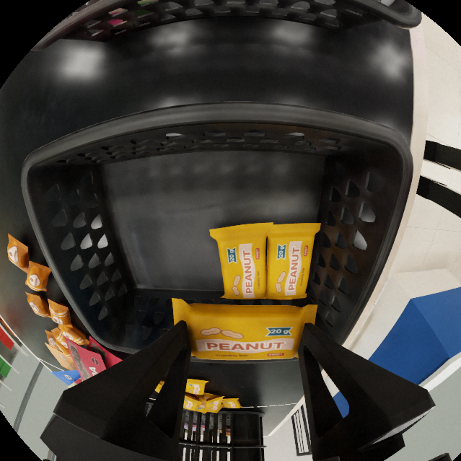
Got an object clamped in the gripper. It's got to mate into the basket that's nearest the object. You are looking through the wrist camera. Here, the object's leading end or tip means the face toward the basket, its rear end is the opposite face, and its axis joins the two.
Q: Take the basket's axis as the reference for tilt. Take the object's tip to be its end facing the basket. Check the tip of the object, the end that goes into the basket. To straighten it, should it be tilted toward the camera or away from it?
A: Toward the camera
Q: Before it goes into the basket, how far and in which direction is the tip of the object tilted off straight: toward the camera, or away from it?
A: 10° away from the camera
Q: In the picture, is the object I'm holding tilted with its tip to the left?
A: No
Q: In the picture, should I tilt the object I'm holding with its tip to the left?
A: Yes
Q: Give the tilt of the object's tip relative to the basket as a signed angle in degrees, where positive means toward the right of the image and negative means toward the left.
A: +2°
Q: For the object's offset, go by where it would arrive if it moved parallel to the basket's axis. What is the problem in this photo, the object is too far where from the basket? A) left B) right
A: B
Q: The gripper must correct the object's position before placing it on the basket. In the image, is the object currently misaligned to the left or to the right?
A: To the right
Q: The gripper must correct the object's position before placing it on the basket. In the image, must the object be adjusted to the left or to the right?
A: To the left
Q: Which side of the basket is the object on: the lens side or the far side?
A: the far side
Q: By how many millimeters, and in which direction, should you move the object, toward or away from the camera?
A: 21.0 mm toward the camera
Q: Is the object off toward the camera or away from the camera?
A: away from the camera
